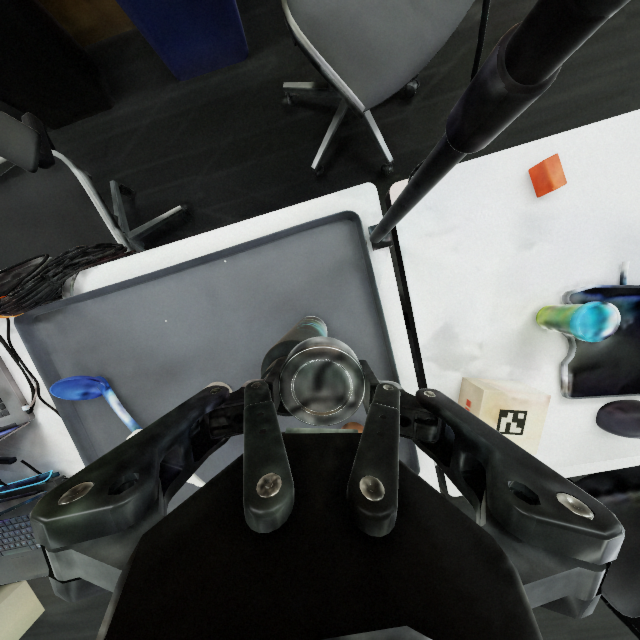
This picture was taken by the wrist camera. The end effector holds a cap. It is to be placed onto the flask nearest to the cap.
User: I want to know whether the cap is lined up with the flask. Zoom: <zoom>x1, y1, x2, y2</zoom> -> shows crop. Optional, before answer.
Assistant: <zoom>200, 250, 430, 480</zoom>
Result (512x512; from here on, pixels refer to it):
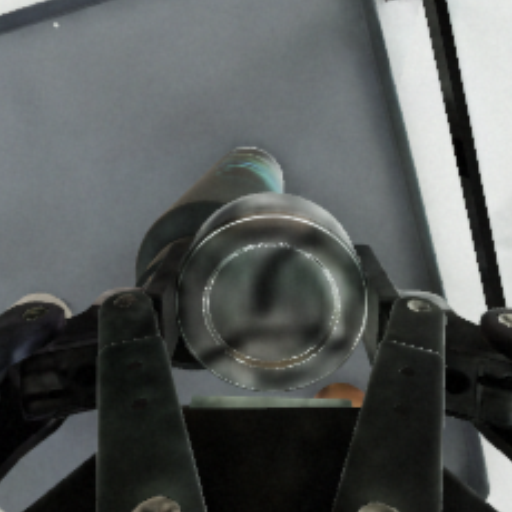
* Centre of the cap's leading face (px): [271, 273]
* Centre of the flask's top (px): [190, 313]
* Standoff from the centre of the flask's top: 17.0 mm
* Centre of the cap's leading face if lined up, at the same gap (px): [180, 338]
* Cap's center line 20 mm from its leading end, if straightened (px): [269, 302]
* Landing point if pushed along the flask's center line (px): [272, 254]
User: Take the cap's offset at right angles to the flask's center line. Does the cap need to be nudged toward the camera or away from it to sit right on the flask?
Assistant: Away from it
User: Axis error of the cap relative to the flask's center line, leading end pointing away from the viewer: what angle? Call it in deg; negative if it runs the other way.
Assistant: -2
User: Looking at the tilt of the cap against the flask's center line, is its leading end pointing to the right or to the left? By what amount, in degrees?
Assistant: Left, 2 degrees
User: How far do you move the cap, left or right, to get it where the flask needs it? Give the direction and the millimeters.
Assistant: 24.0 mm left
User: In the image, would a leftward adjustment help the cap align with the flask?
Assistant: Yes
